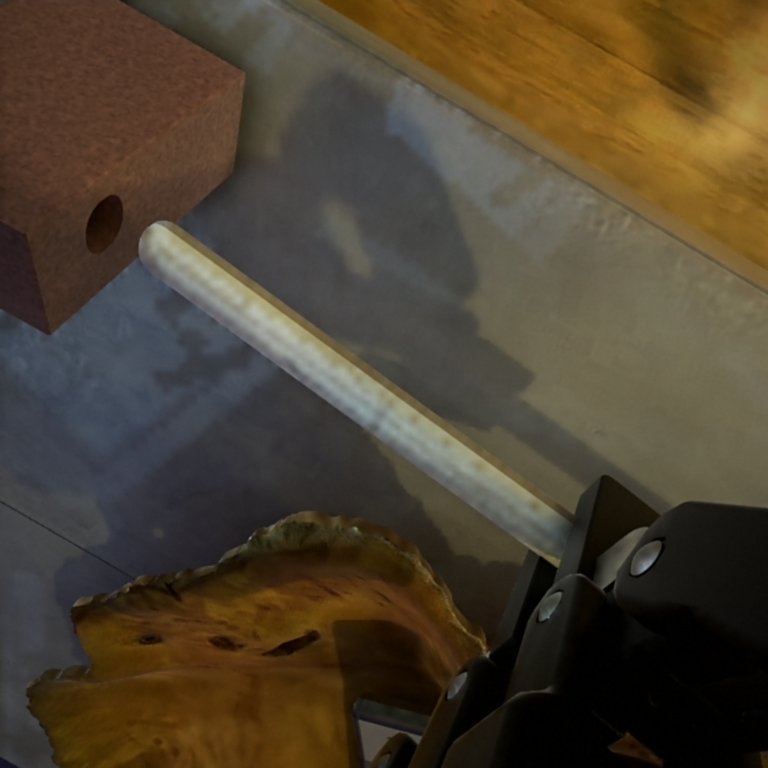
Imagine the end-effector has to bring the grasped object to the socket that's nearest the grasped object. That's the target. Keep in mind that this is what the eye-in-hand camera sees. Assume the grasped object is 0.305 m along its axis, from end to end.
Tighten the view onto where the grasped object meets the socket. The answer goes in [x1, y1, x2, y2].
[0, 70, 350, 420]
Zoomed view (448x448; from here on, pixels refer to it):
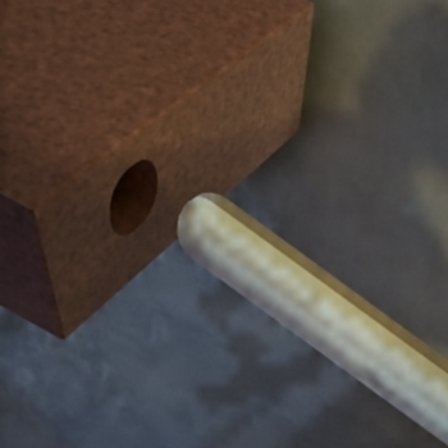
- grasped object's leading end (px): [188, 214]
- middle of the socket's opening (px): [134, 198]
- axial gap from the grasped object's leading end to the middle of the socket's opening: 11 mm
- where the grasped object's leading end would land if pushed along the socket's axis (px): [122, 176]
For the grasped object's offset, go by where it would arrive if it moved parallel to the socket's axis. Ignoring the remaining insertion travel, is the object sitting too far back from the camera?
No.
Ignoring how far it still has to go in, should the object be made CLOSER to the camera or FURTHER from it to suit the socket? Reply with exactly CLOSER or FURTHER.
FURTHER
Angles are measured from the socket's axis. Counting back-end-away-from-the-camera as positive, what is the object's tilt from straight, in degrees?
-2 degrees
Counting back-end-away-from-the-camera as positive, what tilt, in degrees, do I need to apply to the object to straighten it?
2 degrees
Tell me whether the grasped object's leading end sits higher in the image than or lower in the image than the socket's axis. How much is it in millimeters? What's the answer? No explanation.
2 mm higher
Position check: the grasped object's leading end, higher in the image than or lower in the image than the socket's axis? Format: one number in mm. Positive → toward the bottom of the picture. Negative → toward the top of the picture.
-2
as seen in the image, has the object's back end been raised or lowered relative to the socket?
it's been lowered.
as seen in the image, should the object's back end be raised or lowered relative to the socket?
it should be raised.
